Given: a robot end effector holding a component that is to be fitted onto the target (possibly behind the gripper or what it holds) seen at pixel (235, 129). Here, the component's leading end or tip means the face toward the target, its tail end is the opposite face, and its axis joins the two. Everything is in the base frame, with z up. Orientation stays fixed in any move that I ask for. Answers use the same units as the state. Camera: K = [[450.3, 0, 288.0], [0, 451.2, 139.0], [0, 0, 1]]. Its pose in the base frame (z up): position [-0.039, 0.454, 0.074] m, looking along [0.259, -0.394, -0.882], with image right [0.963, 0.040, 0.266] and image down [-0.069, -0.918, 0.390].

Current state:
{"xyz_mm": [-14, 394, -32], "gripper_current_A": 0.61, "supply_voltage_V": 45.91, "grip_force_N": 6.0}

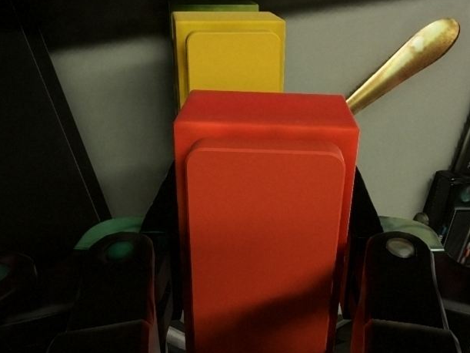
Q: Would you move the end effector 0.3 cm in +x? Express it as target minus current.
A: [3, 0, 0]

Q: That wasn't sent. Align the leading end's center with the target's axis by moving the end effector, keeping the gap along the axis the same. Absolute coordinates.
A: [-14, 402, -32]
